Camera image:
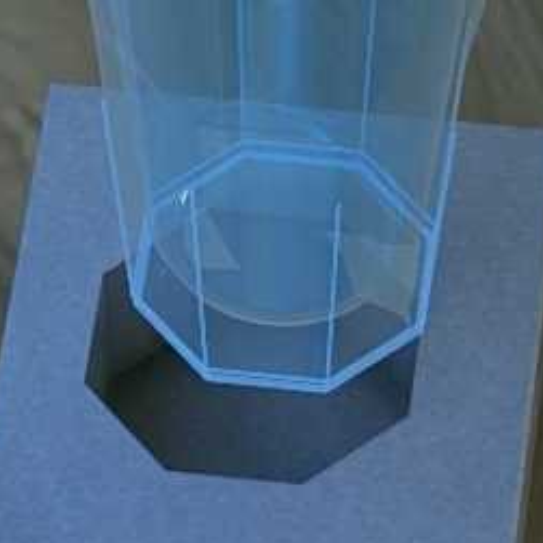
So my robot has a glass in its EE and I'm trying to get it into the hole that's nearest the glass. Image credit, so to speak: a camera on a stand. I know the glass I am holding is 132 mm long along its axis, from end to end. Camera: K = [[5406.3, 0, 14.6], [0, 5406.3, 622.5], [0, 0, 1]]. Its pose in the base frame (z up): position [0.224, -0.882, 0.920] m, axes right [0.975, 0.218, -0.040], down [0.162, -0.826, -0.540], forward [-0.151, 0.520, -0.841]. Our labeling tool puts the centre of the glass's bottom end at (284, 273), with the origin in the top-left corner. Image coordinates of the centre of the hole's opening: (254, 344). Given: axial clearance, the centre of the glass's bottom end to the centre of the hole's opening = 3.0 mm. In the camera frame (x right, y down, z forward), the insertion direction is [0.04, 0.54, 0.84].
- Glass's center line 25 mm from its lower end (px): (285, 195)
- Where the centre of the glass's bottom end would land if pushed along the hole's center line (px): (284, 282)
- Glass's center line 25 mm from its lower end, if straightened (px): (284, 196)

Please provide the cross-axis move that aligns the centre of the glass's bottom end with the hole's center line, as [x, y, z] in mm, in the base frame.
[-2.9, -15.9, 0.0]

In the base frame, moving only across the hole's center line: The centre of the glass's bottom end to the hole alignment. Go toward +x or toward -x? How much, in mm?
2.9 mm -x

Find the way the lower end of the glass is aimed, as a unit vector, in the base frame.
[-0.01, -0.01, -1.00]

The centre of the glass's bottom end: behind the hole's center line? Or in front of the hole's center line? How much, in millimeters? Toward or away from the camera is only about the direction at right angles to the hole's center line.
15.1 mm behind

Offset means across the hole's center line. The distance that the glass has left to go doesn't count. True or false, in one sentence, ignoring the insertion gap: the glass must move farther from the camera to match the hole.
False, it must not move farther from the camera.

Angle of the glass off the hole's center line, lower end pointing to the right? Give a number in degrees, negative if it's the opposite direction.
-0.5

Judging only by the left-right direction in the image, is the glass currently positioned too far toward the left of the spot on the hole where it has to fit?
No

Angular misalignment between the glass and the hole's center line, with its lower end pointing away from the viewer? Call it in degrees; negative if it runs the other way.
-0.7
